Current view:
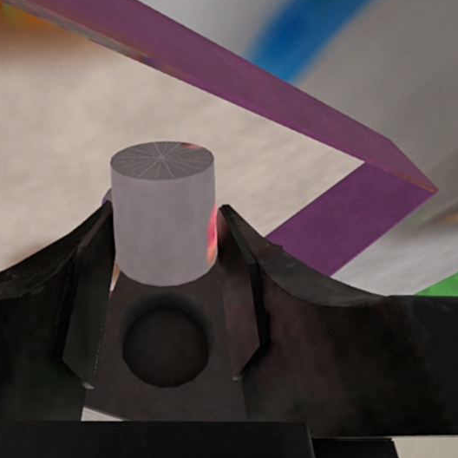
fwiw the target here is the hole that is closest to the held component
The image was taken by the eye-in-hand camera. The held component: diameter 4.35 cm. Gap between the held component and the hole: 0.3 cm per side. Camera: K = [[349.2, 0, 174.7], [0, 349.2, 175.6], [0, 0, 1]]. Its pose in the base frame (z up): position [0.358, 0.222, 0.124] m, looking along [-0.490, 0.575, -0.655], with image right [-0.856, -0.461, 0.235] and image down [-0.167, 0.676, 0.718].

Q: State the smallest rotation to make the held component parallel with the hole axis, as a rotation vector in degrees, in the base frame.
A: [-21, -10, 1]

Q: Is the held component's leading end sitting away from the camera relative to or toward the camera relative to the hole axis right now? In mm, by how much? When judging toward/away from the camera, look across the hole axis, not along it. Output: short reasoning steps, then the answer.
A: Leading end at (166, 251), hole at (166, 333)
Gap along the axis ≈ 54.2 mm
Pushed straight in, it lands at (163, 302)
Its miss has a component of 29.9 px away from the camera
Scale that way ≈ 1.88 px/mm
Offset = 29.9 / 1.88 = 15.9 mm
So: Away, 15.9 mm

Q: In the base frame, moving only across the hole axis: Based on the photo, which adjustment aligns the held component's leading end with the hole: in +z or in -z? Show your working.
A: Move right ≈ 2.7 mm, along [-0.87, -0.41, 0.28]
Move away from the camera ≈ -15.9 mm, along [-0.25, -0.12, -0.96]
z: 2.7 × 0.28 + -15.9 × -0.96 = 16.0 mm
So: +z

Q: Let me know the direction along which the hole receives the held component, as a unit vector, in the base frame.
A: [-0.43, 0.90, 0.00]

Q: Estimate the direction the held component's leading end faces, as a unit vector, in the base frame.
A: [-0.38, 0.84, 0.39]

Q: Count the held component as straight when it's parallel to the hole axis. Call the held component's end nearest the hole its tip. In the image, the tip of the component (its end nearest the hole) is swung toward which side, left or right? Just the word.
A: right

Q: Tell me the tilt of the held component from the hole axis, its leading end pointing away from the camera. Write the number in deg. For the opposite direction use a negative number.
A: -23

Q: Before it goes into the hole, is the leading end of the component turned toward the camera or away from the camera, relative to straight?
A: toward

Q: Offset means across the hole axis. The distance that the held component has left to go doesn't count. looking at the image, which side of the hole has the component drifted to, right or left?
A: left

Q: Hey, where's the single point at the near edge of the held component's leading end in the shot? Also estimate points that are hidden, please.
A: (161, 286)

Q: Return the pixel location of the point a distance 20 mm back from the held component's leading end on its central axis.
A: (164, 211)

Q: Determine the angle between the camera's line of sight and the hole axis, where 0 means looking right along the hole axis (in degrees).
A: 19 degrees

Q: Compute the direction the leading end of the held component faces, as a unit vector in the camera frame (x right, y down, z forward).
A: [0.03, 0.91, 0.41]

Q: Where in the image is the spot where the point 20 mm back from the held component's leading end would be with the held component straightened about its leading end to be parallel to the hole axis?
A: (167, 224)

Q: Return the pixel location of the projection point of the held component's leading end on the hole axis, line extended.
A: (170, 286)
